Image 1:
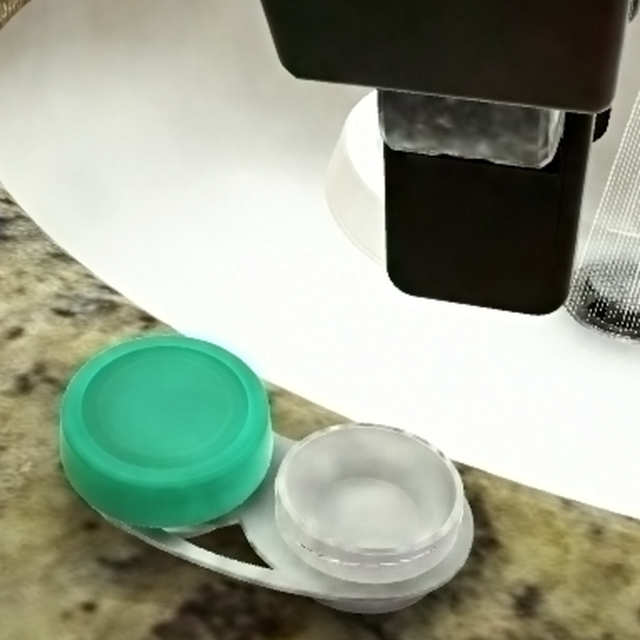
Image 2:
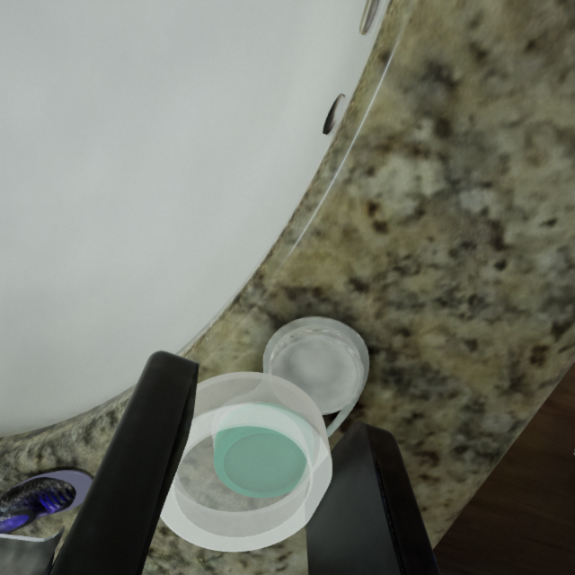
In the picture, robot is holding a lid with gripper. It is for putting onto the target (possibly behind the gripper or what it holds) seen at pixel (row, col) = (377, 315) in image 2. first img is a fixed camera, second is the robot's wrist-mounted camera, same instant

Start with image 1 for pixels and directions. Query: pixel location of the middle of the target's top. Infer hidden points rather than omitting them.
(370,484)

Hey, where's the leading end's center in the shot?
(442,204)

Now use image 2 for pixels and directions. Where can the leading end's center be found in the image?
(243,447)

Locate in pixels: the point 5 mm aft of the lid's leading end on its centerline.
(243,467)

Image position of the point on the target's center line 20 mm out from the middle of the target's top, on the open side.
(315,426)

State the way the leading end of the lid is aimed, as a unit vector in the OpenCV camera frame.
[-0.13, -0.27, 0.95]

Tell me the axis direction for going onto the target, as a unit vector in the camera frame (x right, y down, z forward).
[0.07, -0.36, 0.93]

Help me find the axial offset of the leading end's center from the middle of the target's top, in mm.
36.9 mm

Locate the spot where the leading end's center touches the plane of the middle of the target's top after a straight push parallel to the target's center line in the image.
(266,347)

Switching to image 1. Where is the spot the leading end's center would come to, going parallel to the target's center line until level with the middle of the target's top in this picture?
(409,416)

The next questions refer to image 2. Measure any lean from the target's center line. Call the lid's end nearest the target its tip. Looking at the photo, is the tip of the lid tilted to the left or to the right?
To the left.

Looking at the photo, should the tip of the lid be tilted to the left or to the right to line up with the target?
To the right.

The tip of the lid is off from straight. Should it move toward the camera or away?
toward

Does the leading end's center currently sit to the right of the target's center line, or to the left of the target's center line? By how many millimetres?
left, 14.5 mm

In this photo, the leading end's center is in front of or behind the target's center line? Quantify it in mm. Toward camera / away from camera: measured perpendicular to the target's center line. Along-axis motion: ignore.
in front, 7.8 mm
